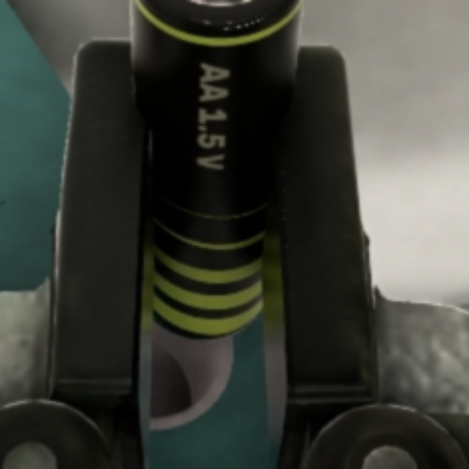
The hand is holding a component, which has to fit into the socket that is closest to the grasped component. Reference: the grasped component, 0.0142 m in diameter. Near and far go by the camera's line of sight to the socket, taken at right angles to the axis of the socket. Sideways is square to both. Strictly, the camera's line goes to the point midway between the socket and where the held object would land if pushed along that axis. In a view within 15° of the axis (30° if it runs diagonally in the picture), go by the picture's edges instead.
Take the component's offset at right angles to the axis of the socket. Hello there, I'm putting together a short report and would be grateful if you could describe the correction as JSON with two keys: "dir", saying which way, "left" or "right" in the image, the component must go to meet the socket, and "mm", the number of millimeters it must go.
{"dir": "left", "mm": 3}
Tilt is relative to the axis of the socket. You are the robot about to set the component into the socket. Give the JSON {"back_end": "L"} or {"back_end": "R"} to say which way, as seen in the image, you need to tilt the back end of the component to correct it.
{"back_end": "R"}
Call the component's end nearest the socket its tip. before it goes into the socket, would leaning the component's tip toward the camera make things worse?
yes
